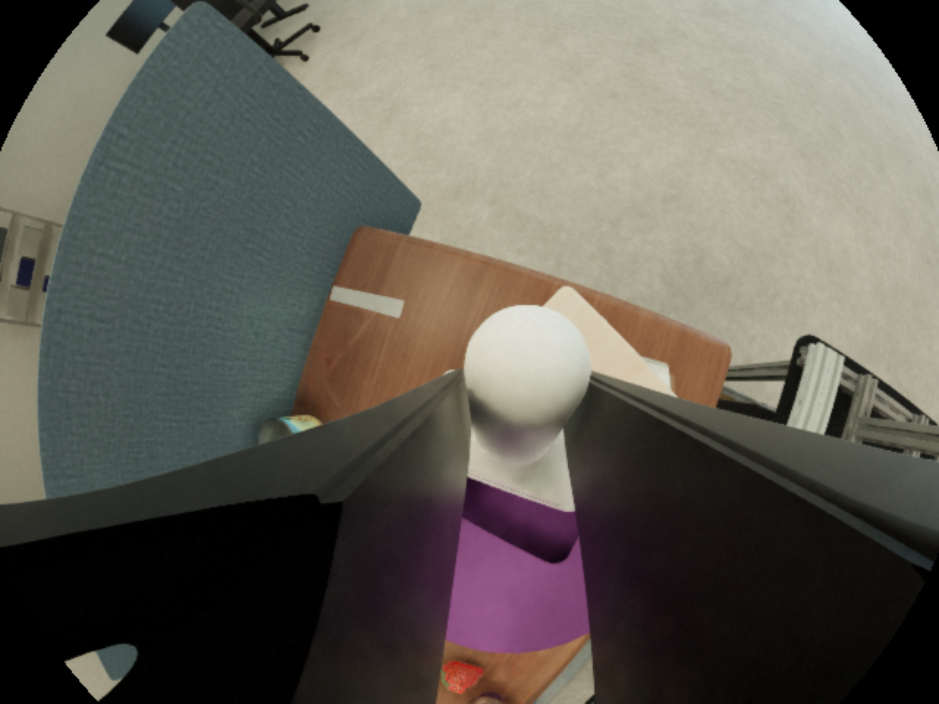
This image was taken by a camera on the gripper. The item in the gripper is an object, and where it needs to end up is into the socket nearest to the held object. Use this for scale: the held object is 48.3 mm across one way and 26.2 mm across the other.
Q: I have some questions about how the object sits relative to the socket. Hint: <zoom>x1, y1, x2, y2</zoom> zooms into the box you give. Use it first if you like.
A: <zoom>290, 150, 700, 560</zoom>
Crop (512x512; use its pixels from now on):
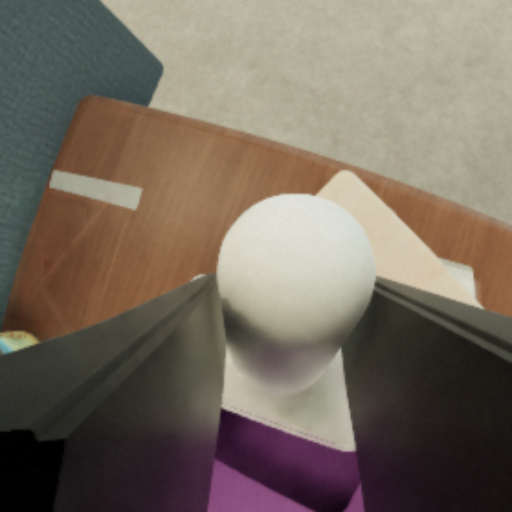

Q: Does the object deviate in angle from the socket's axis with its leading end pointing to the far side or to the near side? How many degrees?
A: 12 deg to the far side

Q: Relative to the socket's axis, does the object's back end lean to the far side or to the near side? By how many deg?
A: 12 deg to the near side

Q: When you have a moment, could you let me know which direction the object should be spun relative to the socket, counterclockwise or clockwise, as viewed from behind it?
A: Clockwise

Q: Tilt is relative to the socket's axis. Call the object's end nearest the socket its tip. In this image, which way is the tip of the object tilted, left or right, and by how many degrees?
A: Left, 7 degrees

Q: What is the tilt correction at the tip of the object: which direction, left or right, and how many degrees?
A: Right, 7°

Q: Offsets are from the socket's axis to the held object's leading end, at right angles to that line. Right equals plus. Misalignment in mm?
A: 5.8 mm

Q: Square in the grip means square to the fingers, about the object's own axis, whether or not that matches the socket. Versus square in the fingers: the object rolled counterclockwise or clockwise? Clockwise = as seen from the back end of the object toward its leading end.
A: clockwise

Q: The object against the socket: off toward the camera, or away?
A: away

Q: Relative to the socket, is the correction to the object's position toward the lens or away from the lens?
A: Toward the lens

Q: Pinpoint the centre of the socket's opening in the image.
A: (272, 424)

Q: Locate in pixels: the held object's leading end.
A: (274, 365)

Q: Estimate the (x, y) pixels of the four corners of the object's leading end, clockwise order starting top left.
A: (197, 279), (392, 347), (359, 457), (149, 378)

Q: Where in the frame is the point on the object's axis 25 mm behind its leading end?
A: (283, 326)

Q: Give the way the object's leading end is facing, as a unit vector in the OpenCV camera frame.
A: [0.04, 0.50, 0.87]

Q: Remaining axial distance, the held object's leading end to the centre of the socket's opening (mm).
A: 13.8 mm

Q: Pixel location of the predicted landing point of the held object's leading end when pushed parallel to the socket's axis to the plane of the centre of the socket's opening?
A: (282, 386)
